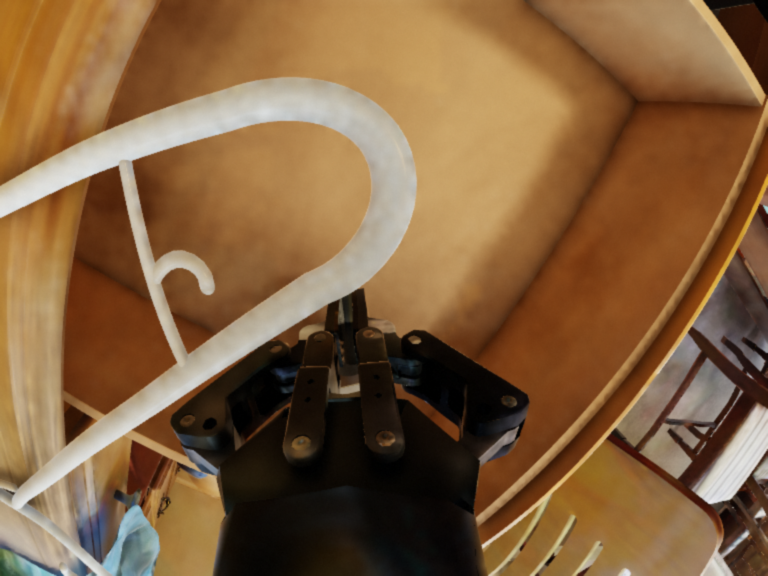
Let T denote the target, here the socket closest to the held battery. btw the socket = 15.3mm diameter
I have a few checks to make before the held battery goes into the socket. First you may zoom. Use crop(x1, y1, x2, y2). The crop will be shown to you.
crop(280, 290, 390, 400)
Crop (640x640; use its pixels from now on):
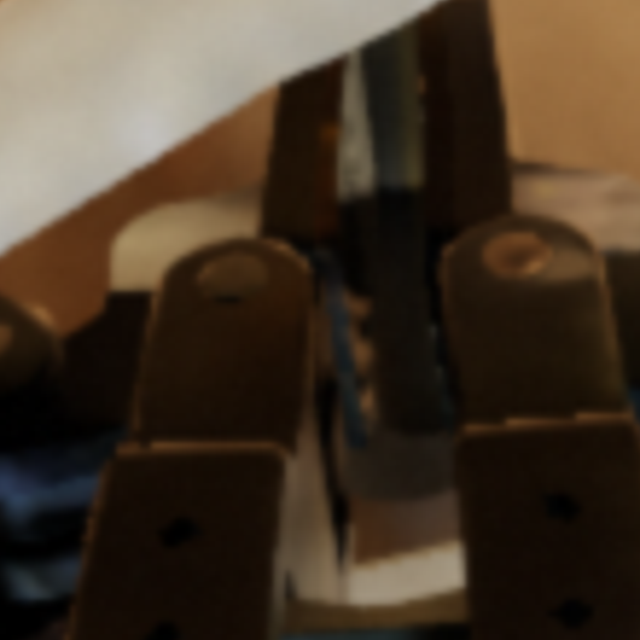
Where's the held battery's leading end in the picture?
[427, 418]
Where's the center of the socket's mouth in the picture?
[402, 457]
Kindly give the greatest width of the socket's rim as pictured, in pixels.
157 px
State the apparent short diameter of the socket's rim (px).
87 px
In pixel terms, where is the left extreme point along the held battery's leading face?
[373, 422]
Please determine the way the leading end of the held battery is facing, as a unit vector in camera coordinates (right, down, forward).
[0.05, 0.96, 0.29]
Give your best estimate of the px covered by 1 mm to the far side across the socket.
5.7
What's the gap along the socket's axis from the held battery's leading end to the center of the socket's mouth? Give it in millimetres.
3.0 mm
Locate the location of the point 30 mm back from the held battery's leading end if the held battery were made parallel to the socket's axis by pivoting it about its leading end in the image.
[403, 143]
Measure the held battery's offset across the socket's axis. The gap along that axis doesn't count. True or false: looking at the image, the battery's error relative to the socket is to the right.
True
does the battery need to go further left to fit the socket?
yes
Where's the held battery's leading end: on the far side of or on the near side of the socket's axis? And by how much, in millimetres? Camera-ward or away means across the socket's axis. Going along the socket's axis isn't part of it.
Far side, 2.1 mm
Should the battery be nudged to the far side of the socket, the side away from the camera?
No
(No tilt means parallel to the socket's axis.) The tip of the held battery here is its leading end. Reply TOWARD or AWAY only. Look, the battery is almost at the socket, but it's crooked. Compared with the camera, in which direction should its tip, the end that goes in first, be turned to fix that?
AWAY
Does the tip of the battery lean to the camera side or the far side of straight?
It leans to the camera side, by 5°.
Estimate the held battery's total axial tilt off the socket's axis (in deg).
5°
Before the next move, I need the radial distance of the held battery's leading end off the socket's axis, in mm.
3.4 mm
